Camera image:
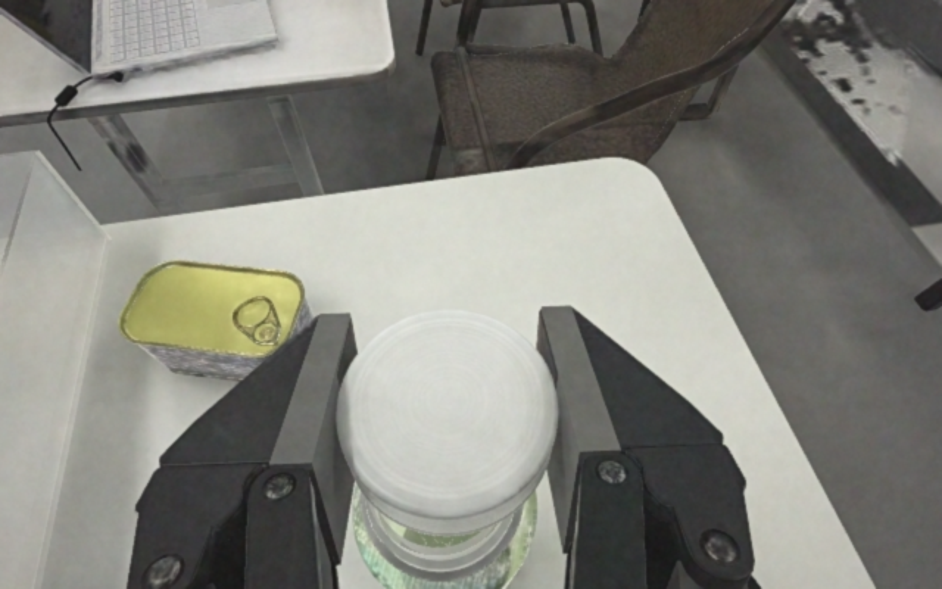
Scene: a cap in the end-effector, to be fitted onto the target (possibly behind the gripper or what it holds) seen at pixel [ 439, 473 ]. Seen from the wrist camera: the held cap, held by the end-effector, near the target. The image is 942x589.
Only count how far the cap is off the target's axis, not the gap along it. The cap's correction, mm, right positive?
-3 mm
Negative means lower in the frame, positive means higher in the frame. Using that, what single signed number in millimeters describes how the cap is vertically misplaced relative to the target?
+2 mm
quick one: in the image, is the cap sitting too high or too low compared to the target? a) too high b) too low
a
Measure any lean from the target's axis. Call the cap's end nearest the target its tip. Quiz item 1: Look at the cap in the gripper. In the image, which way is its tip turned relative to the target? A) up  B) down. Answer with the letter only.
B
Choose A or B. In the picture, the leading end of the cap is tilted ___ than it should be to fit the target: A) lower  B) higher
A
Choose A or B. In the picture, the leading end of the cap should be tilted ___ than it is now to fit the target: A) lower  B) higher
B
